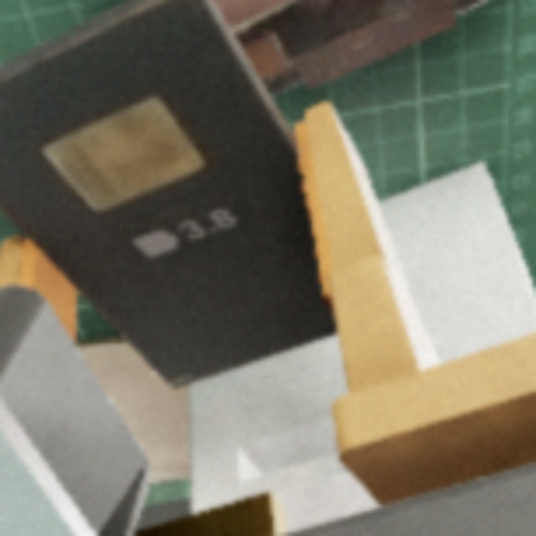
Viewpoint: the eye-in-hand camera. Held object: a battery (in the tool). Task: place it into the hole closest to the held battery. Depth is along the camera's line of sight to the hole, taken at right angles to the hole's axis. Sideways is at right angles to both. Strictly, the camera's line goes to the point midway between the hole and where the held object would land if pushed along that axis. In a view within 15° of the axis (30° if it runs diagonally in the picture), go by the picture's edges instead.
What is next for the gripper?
Move the battery 2.5 mm toward the viewer. Then slide it straight in.
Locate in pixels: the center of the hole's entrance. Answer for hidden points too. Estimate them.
(347, 430)
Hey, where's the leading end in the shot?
(278, 347)
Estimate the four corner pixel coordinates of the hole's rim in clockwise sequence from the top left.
(237, 447), (460, 376), (470, 412), (239, 482)
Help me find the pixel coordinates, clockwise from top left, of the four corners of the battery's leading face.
(173, 373), (392, 299), (395, 317), (172, 391)
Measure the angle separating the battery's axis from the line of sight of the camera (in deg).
43
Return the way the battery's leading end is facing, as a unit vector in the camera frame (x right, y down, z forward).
[0.46, 0.60, 0.66]
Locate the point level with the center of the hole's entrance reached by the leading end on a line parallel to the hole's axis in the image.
(338, 425)
